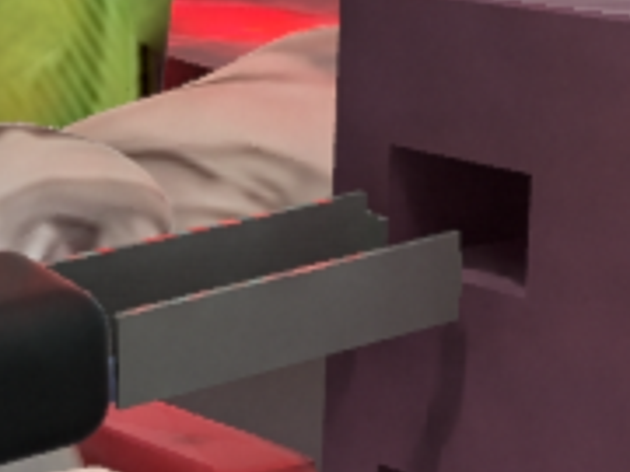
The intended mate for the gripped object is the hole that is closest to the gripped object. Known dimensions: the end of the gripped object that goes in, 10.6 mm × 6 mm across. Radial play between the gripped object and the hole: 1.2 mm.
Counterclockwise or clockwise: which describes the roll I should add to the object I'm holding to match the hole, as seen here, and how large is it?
Counterclockwise, 5°.

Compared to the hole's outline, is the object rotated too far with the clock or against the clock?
with

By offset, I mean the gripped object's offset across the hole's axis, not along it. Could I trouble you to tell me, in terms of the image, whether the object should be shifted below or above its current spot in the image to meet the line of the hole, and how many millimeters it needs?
Above, 1.7 mm

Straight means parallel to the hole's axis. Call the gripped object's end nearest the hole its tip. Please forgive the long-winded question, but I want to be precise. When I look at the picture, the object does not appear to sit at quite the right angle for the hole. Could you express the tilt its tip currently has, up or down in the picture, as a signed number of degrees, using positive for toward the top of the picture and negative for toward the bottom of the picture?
+4°

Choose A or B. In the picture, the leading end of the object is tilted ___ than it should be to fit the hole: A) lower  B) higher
B

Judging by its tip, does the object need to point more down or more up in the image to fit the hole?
down

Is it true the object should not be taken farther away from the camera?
Yes

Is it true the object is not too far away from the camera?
No

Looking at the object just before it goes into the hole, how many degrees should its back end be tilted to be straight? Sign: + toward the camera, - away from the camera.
+9°

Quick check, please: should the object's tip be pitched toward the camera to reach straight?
No

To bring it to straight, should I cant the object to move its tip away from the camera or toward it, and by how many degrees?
Tip away from the camera, 9°
